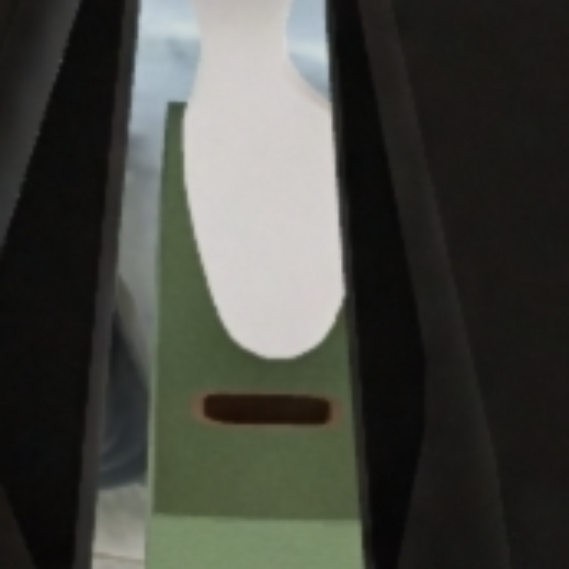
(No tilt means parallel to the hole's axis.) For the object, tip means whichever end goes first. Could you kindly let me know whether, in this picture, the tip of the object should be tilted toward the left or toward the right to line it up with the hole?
The tip should be tilted toward the left.

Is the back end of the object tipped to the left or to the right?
left

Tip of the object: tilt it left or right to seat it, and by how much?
Left by 4°

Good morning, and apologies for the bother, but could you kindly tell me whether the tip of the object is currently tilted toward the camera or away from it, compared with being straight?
Away

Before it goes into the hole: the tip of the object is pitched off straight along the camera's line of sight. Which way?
Away from the lens
